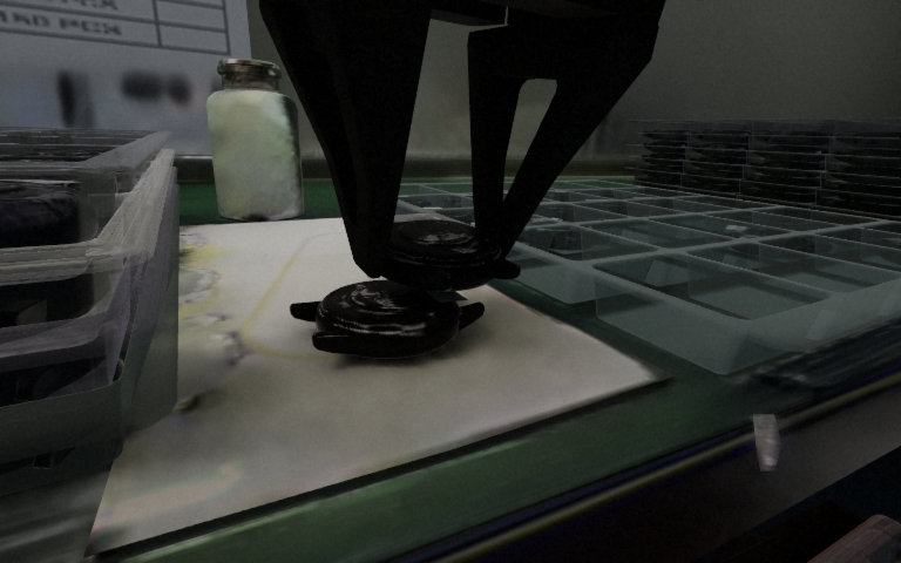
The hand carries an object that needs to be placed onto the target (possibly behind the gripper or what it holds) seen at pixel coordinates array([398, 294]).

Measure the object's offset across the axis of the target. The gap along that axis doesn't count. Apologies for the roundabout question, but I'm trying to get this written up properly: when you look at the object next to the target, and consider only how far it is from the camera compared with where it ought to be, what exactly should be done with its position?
Move it closer to the camera
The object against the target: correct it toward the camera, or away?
toward the camera
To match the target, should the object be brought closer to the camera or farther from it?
Closer
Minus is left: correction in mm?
-11.1 mm
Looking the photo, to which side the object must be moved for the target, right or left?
Left
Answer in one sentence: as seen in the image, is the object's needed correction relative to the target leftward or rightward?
Its needed correction is leftward.
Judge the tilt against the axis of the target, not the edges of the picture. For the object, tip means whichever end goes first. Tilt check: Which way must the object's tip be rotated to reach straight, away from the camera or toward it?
The tip must be rotated 6° toward the camera.
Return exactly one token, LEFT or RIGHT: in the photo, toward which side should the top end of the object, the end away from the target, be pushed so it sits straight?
LEFT
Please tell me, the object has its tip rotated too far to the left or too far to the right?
Too far to the left.
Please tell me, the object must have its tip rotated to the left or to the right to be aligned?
To the right.
